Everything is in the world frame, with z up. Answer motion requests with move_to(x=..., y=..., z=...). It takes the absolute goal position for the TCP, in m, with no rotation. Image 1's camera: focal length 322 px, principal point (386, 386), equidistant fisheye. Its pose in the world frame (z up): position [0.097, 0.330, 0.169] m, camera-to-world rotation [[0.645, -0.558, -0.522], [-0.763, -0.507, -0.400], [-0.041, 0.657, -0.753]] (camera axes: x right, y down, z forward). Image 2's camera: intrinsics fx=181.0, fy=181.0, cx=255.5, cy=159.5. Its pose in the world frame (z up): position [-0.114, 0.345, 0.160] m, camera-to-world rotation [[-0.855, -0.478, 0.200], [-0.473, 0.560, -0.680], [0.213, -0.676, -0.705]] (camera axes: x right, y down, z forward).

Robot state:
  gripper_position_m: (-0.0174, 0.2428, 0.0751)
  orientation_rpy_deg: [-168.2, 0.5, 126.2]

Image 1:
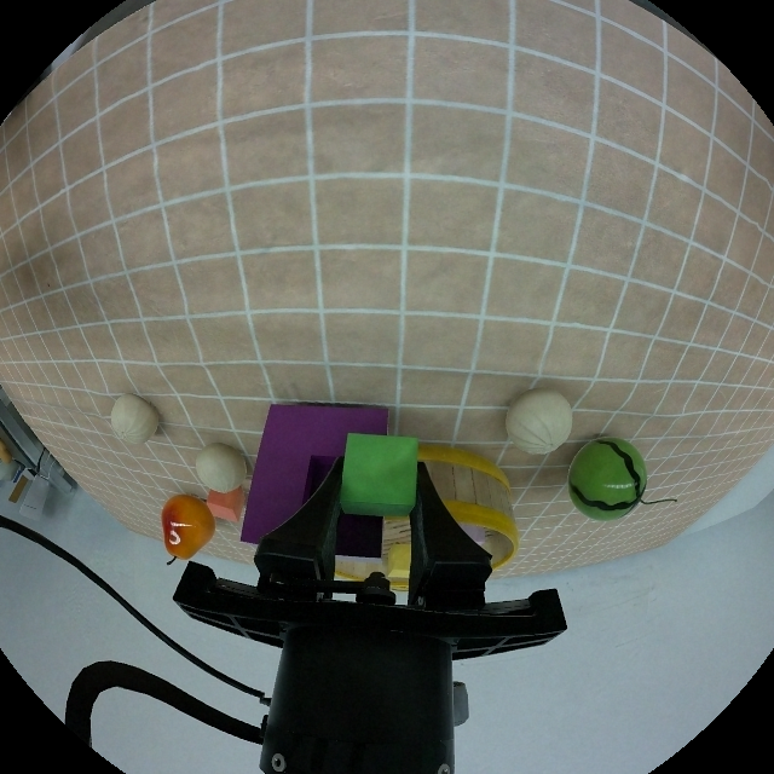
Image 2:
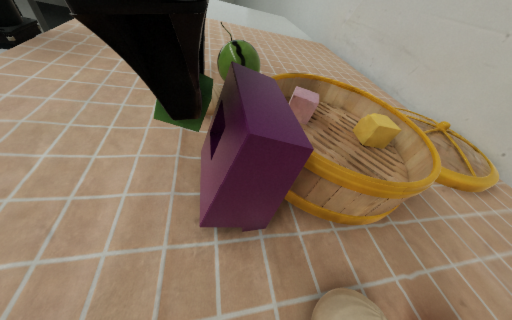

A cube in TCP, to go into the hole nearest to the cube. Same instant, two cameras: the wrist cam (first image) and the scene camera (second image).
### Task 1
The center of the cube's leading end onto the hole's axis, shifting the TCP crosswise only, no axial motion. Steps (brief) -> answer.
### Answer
Now at (-0.0174, 0.2428, 0.0751)
Move by (-0.0159, 0.0201, -0.0028)
x: -0.0174 - 0.0159 = -0.0333
y: 0.2428 + 0.0201 = 0.2629
z: 0.0751 - 0.0028 = 0.0723
Final answer: move_to(x=-0.0333, y=0.2629, z=0.0723)
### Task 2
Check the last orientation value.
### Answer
[-168.2, 0.5, 126.2]
